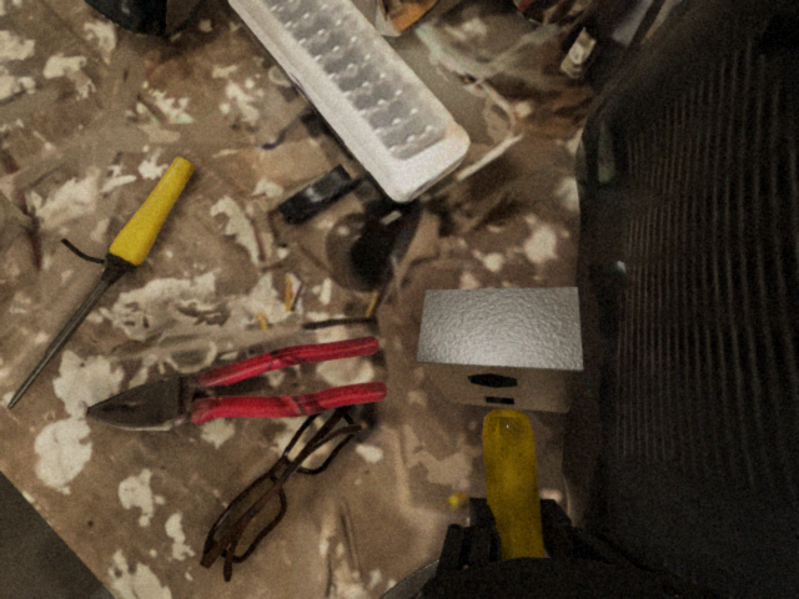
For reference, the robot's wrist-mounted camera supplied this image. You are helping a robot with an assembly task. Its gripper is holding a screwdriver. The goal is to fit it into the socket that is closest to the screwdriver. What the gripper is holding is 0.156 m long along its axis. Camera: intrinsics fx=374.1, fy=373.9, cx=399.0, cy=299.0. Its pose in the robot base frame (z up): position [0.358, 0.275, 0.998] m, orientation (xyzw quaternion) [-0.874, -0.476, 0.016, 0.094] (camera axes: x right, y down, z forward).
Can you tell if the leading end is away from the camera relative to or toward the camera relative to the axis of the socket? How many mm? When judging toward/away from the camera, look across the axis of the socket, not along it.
Hard to tell from this view: probably between 6.0 mm toward and 5.0 mm away. I'd look again from closer, or from another side.

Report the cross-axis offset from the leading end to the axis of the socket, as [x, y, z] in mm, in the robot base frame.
[-4.3, -5.5, -2.4]

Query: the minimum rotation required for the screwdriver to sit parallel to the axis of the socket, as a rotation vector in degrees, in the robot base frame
[-4, -7, -8]

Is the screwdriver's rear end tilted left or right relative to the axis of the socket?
Right

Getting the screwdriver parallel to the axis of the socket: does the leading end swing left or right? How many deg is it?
4.8 degrees right

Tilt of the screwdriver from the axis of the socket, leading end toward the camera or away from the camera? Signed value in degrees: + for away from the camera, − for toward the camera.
-9.8

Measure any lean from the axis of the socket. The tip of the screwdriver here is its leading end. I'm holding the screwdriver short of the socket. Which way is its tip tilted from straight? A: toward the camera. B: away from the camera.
A
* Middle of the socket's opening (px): (492,381)
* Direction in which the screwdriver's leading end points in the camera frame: [0.02, -0.95, 0.30]
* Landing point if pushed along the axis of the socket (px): (507,382)
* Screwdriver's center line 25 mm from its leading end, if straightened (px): (505,462)
